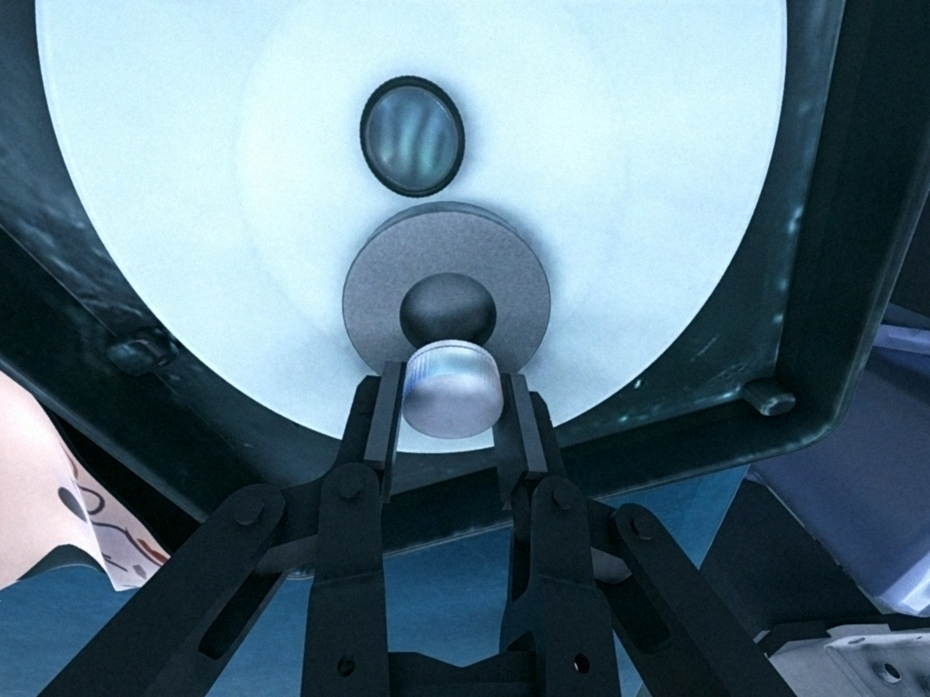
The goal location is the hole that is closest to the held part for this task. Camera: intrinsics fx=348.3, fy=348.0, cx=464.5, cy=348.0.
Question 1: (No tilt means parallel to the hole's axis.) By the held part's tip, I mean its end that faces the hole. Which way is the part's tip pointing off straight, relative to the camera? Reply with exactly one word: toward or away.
toward
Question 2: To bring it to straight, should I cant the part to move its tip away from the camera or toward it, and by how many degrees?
Tip away from the camera, 10°
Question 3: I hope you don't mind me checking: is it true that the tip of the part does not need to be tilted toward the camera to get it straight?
Yes
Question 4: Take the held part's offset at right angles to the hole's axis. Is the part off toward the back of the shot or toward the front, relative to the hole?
Toward the back
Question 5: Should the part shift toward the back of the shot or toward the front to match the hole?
Toward the front
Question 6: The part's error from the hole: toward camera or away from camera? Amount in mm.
Away from camera, 14.1 mm.
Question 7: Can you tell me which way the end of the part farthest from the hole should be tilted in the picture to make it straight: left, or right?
Right
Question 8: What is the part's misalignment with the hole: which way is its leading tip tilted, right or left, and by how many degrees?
Right, 2 degrees
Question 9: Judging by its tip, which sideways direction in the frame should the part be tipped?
Left
